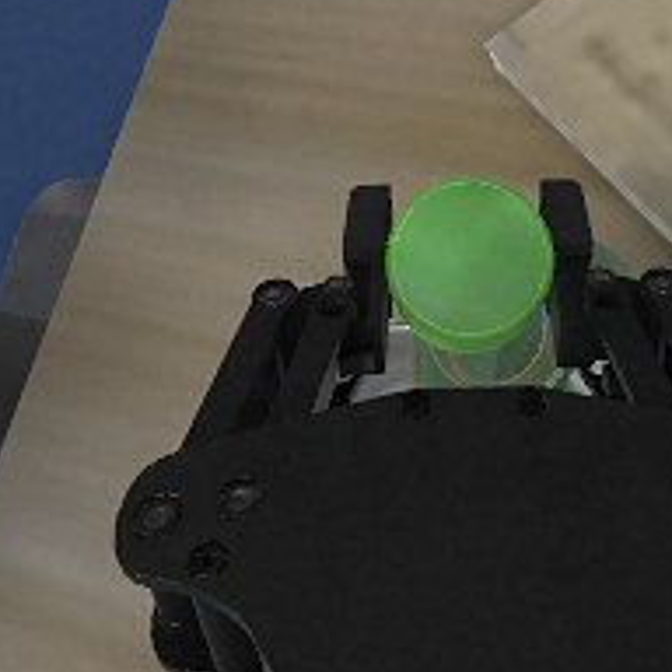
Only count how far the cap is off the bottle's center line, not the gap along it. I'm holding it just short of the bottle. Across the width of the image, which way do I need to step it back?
To the right.
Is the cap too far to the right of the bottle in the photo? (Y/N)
N
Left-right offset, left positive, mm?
3 mm
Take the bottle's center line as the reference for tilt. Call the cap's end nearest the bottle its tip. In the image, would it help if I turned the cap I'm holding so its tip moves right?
Yes
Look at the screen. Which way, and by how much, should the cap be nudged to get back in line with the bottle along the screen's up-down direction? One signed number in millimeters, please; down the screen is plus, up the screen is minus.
+9 mm
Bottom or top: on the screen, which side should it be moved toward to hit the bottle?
bottom
